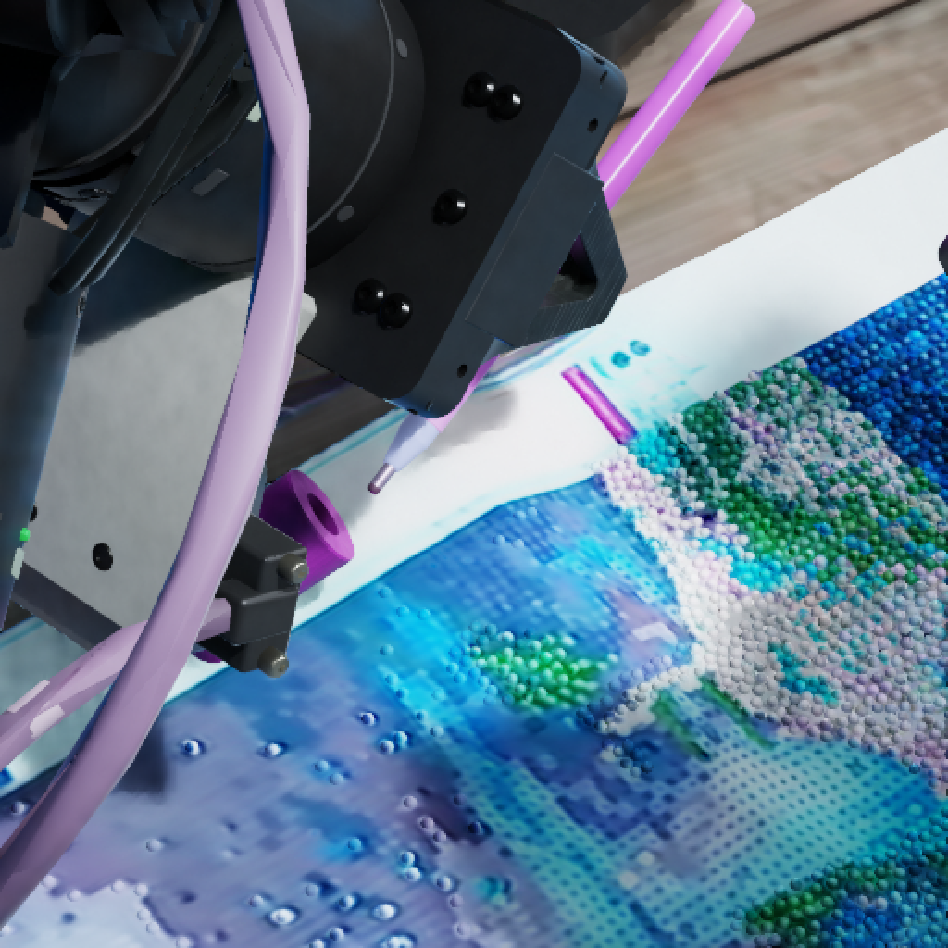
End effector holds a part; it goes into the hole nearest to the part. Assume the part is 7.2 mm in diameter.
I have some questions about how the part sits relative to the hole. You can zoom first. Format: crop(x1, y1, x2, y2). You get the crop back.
crop(270, 400, 470, 600)
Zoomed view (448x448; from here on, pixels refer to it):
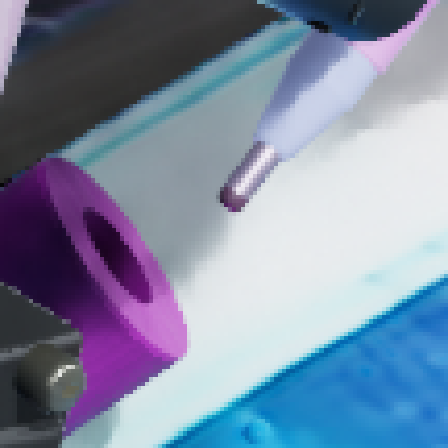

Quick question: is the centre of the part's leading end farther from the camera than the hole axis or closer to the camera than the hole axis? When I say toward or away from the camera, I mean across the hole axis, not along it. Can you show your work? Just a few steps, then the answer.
Leading end at (227, 205), hole at (117, 256)
Gap along the axis ≈ 12.7 mm
Pushed straight in, it lands at (103, 288)
Its miss has a component of 29.9 px closer to the camera
Scale that way ≈ 3.15 px/mm
Offset = 29.9 / 3.15 = 9.5 mm
Final answer: Closer

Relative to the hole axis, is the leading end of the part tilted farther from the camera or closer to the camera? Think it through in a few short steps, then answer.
If it were straight, the part would be seen about 76° from end-on
It's seen about 99° from end-on
Its rear end leans 99 - 76 = 23° farther from the camera, so its leading end points closer to the camera
Final answer: Closer

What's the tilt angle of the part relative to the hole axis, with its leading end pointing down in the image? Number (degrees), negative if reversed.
18

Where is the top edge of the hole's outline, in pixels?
(85, 208)

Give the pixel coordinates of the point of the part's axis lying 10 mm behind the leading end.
(299, 110)

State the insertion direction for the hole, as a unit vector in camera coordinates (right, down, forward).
[-0.81, 0.54, 0.22]

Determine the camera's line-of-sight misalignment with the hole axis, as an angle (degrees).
75°

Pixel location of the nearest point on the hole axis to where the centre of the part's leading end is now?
(239, 173)
